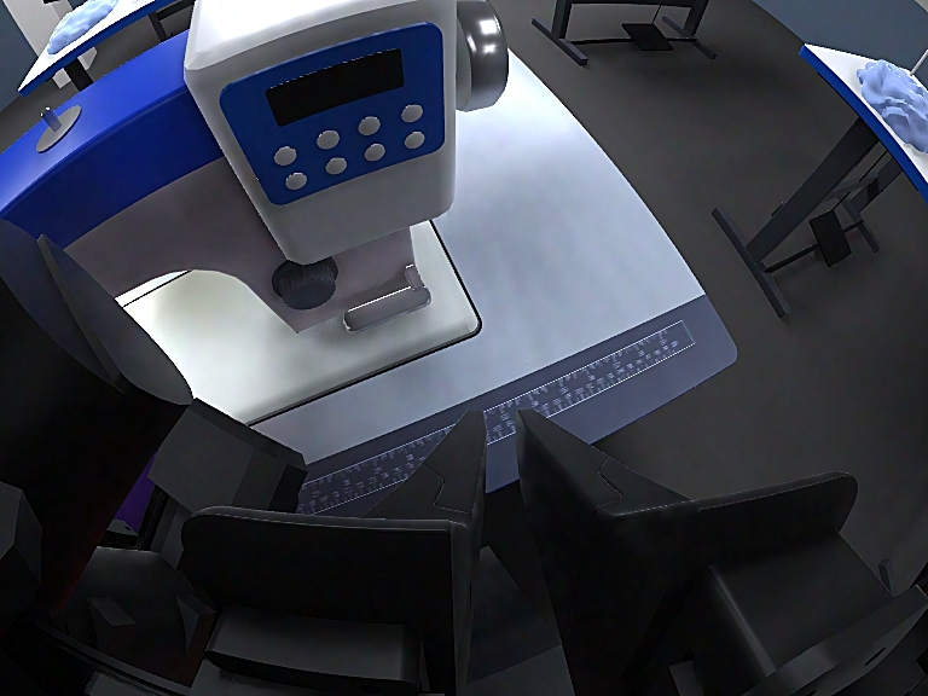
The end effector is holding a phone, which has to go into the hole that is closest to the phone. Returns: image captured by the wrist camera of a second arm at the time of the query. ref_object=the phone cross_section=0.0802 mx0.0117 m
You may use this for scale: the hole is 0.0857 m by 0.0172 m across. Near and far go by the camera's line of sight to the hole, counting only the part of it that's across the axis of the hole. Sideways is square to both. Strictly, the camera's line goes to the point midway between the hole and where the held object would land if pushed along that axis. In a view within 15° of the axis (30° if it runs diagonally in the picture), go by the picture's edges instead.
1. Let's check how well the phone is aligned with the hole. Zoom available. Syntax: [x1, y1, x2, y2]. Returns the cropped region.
[30, 370, 260, 600]
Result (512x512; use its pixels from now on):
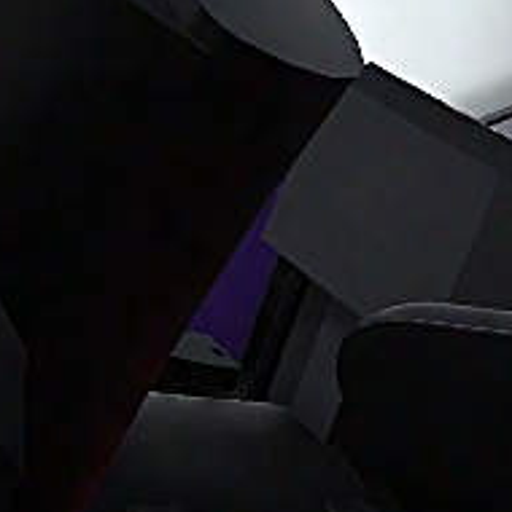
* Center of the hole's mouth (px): [261, 356]
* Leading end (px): [267, 354]
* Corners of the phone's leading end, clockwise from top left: [295, 251], [316, 254], [245, 448], [223, 452]
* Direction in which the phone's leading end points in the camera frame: [-0.93, -0.37, 0.05]
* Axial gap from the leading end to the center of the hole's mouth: 6.6 mm
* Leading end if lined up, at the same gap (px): [276, 368]
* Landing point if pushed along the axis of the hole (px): [252, 342]
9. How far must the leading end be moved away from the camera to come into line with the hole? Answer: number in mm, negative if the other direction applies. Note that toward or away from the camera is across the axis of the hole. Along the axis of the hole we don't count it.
8.2
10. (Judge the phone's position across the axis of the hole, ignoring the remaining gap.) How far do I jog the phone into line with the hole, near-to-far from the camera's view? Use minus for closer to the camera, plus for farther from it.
+8.2 mm
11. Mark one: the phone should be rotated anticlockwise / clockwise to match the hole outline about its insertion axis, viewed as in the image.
anticlockwise
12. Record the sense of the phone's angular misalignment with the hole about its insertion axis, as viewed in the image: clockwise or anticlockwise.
clockwise
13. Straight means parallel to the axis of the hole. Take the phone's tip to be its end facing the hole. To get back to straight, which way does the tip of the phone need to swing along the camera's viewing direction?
Away from the camera
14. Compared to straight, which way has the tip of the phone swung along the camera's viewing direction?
Toward the camera
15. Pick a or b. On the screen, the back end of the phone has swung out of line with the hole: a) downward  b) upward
b
